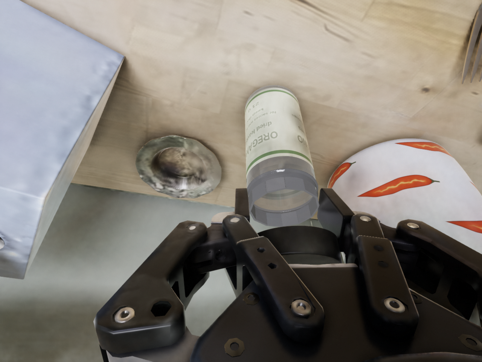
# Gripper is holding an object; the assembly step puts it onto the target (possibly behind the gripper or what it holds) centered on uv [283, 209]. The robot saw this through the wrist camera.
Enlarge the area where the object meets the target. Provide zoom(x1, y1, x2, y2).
zoom(210, 150, 380, 320)
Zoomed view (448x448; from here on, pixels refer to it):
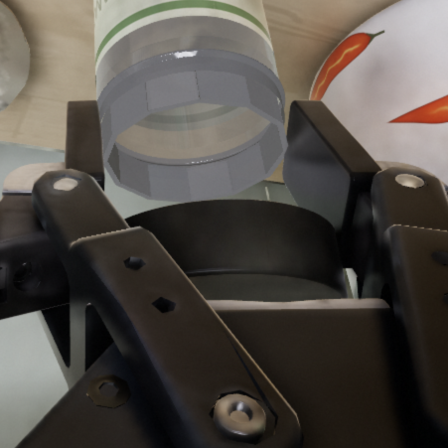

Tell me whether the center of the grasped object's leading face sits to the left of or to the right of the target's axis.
Right

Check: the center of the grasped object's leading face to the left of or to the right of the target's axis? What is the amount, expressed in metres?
Right, 0.0007 m

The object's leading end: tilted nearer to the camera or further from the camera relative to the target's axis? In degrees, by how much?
Nearer, 6°

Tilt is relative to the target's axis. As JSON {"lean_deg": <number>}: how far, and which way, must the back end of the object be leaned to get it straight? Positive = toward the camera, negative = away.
{"lean_deg": 6}

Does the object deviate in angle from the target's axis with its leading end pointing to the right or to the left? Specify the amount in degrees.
Right, 1°

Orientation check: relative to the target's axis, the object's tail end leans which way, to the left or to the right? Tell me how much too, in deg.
Left, 1°

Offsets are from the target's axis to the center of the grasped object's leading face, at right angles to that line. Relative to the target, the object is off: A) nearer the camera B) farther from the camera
A

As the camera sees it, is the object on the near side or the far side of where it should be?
the near side
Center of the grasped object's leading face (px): [211, 247]
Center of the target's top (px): [194, 156]
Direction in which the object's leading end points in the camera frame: [-0.02, -0.84, 0.55]
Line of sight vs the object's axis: 70°
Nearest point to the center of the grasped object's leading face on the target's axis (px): [209, 260]
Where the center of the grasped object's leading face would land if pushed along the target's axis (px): [195, 142]
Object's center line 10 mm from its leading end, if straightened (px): [217, 293]
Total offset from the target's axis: 0.0059 m
